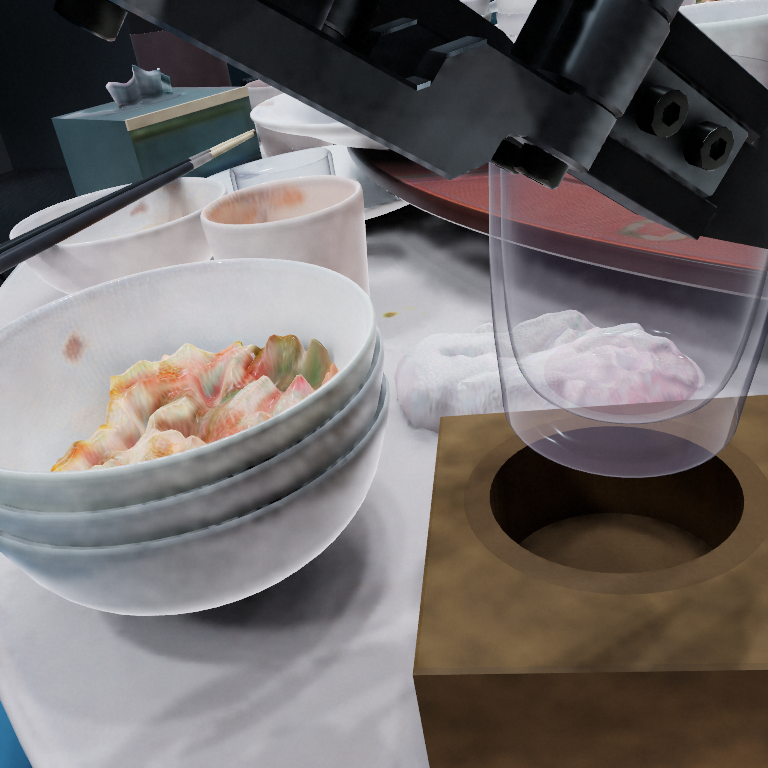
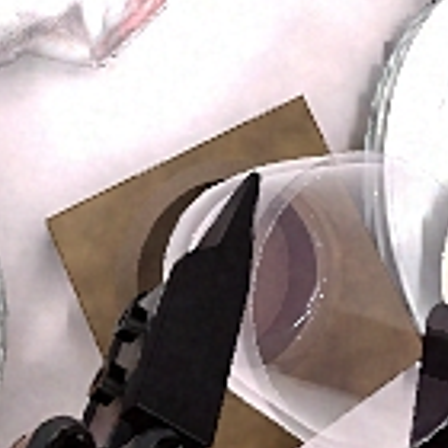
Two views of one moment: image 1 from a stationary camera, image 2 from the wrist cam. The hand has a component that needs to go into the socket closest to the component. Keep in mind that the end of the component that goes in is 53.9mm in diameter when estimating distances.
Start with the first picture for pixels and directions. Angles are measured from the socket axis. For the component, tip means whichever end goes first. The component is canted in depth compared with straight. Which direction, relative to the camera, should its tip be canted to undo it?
Toward the camera
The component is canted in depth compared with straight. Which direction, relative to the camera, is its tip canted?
Away from the camera
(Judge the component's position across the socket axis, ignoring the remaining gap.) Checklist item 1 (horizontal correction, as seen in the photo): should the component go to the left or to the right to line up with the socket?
Left
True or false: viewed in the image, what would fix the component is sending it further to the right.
False
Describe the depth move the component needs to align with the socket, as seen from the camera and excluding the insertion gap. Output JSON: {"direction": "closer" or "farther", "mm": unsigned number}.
{"direction": "closer", "mm": 2.3}
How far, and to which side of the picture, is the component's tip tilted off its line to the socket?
5° to the left
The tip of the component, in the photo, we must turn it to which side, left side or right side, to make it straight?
right
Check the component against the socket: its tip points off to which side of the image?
Left
